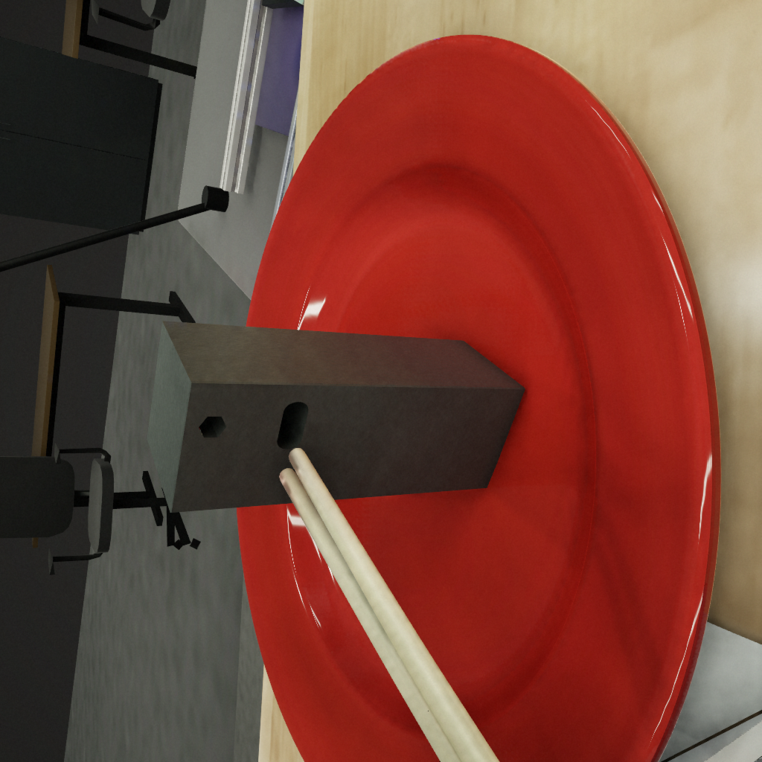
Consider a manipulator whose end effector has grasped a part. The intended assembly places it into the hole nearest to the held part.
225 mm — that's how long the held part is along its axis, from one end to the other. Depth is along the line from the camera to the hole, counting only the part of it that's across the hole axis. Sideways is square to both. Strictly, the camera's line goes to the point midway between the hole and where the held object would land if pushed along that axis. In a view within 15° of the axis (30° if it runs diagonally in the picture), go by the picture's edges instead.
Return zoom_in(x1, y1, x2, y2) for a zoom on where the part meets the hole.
zoom_in(190, 340, 470, 620)
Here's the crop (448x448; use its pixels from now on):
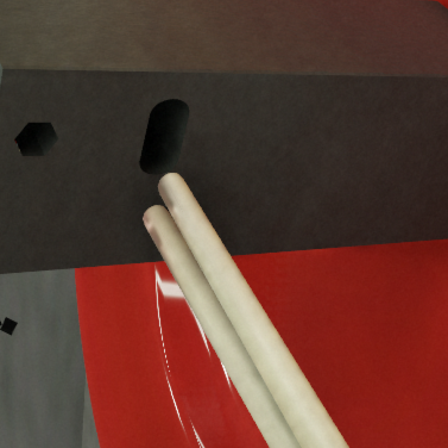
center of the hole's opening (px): (164, 137)
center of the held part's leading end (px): (159, 194)
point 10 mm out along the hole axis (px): (188, 173)
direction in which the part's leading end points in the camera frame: [-0.52, -0.68, 0.51]
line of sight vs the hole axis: 38 degrees
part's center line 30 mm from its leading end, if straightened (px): (243, 336)
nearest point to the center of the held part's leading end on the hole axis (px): (191, 178)
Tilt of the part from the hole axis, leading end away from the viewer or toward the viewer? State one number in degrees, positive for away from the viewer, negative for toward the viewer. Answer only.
-20
